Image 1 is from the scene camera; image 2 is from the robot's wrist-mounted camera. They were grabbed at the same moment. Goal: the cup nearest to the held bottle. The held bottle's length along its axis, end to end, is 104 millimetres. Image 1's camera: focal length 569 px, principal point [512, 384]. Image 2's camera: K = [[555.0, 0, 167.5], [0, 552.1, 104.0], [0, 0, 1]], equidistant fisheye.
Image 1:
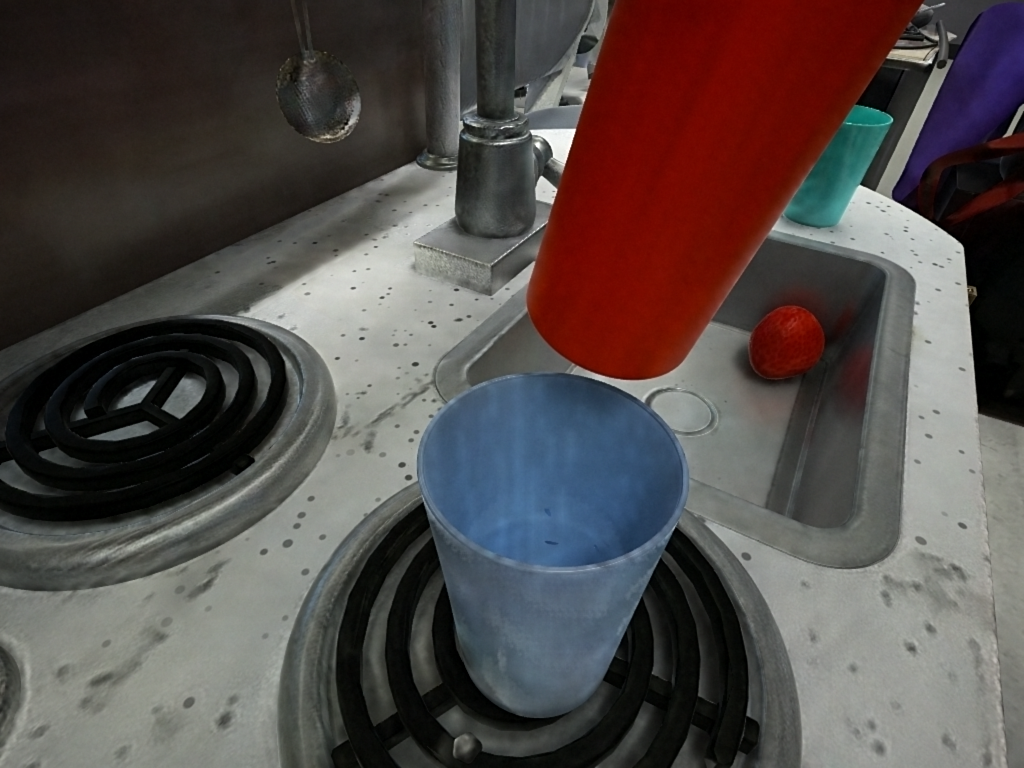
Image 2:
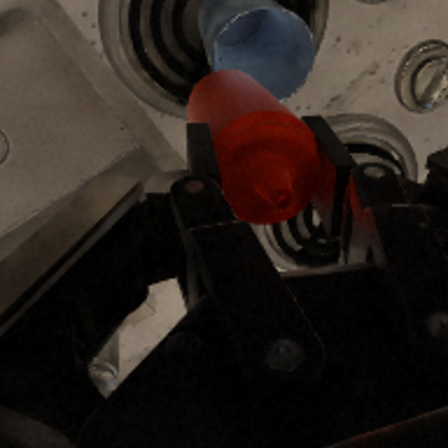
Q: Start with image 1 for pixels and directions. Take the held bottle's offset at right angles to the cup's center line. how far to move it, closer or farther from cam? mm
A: closer, 24.4 mm

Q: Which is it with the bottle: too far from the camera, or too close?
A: Too far from the camera, 24.4 mm.

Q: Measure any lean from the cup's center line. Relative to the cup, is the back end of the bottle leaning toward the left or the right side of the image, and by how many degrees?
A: Toward the right side, 13 degrees

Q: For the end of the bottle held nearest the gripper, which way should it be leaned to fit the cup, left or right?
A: left

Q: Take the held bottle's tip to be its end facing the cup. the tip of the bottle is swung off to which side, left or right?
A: left

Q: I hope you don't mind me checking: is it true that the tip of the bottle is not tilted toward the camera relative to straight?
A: Yes

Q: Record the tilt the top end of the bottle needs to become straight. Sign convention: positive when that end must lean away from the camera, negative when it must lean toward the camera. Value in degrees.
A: 7°

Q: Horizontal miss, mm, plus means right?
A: 6.8 mm

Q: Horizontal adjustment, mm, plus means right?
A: -6.8 mm

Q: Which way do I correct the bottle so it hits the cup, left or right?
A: left
